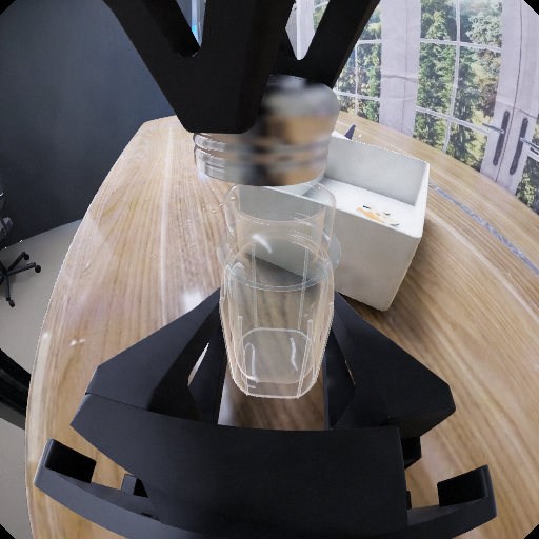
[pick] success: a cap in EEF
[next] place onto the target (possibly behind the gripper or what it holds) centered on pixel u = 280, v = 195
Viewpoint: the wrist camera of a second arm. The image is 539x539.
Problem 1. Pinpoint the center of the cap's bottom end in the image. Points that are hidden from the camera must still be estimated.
(260, 156)
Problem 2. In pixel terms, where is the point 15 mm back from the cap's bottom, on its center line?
(264, 99)
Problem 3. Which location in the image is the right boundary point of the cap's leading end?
(325, 162)
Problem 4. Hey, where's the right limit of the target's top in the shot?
(335, 197)
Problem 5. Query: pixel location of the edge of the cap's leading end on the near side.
(257, 187)
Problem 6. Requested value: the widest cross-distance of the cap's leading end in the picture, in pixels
132 px
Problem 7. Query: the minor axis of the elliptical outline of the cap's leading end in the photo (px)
50 px
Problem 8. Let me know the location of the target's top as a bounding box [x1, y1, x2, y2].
[223, 174, 336, 227]
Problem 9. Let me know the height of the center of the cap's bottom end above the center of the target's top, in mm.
10 mm
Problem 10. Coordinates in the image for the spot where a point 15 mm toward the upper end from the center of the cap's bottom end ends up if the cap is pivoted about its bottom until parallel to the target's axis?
(259, 98)
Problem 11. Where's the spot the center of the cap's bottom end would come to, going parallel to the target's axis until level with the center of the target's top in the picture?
(261, 192)
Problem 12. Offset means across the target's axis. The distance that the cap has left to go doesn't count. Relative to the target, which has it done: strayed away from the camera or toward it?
away
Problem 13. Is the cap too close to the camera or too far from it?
Too far
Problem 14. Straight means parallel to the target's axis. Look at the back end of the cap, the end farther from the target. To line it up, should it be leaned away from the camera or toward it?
Away
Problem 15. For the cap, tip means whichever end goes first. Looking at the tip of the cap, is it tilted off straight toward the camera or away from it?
Away
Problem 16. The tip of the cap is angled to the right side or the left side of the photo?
It is angled to the left side.
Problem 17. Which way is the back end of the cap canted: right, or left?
It's canted right.
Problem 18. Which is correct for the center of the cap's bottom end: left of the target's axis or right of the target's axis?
left
